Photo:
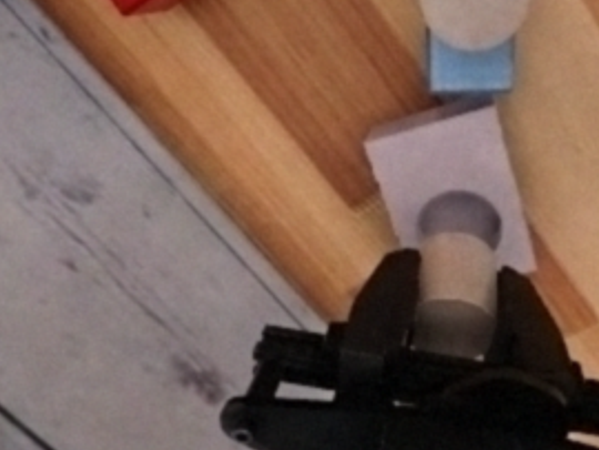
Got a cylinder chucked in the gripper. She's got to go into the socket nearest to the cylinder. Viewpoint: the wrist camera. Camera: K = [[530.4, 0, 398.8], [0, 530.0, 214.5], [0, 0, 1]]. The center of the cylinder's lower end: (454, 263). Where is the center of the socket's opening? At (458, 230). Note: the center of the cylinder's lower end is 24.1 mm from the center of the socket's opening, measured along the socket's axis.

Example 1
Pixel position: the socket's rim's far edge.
(456, 267)
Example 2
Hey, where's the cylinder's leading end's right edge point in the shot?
(497, 266)
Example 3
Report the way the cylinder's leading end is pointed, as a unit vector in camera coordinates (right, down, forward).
[0.13, -0.61, 0.78]
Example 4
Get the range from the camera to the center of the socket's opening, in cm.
20.1 cm
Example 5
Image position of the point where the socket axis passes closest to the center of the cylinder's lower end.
(456, 261)
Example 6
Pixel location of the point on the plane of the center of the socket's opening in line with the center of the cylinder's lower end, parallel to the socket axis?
(456, 232)
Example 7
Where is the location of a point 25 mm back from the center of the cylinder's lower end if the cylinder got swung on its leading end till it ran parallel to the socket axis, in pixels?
(451, 306)
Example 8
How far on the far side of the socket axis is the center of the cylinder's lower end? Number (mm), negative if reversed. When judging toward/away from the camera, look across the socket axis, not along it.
+0.8
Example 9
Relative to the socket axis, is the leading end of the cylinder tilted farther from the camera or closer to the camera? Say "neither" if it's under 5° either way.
Closer
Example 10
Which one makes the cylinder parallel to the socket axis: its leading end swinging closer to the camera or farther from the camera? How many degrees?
Farther, 13°
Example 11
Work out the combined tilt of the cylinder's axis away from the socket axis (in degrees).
13°
